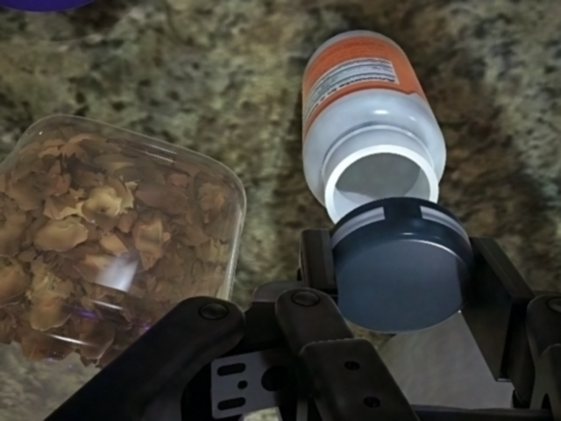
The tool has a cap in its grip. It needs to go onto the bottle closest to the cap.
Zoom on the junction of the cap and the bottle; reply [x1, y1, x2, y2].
[200, 20, 540, 360]
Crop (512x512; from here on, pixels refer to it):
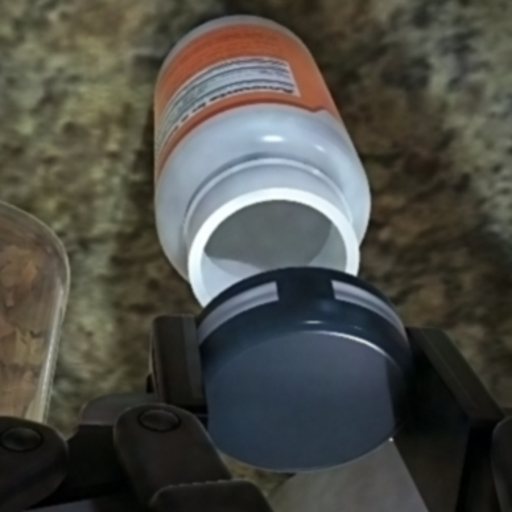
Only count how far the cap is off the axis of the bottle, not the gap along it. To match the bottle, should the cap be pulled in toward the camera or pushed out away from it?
Pushed out
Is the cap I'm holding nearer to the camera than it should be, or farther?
It's nearer than it should be.
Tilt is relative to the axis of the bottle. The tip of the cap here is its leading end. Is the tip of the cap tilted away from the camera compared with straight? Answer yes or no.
no
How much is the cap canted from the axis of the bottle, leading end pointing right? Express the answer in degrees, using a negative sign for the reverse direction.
3
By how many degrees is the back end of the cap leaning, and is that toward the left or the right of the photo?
3°, toward the left.
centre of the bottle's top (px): (273, 265)
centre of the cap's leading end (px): (293, 347)
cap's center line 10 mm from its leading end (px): (300, 388)
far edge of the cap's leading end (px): (309, 416)
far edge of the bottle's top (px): (288, 333)
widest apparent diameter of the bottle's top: 172 px
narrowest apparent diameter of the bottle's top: 145 px
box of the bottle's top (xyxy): [188, 188, 359, 335]
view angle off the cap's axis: 45°
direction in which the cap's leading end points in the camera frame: [0.03, -0.66, 0.75]
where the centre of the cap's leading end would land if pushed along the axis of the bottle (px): (273, 254)
